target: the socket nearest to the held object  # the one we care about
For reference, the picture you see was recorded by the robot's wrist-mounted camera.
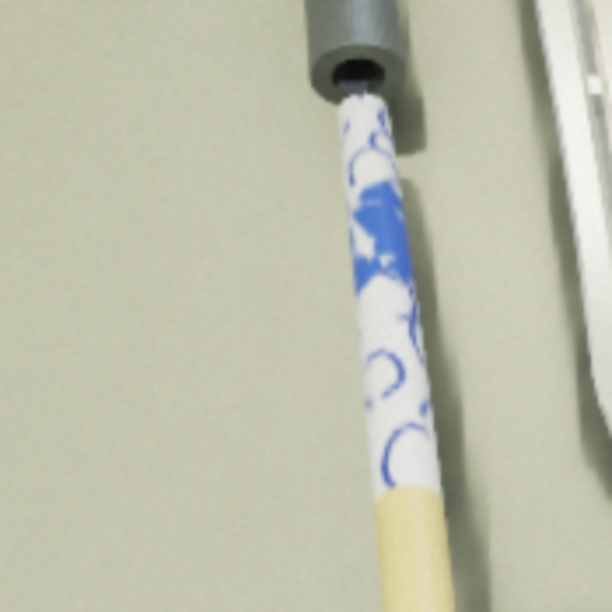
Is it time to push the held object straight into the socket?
No. Swing the held object's rear end 9 deg further from the camera, pivoting on its leading end. Then guide it straight in.
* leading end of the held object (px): (362, 110)
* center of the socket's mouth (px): (358, 76)
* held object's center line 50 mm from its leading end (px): (390, 337)
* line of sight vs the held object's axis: 33 deg
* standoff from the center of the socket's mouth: 8.6 mm
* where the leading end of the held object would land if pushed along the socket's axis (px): (359, 74)
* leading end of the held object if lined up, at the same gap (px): (361, 112)
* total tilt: 9 deg
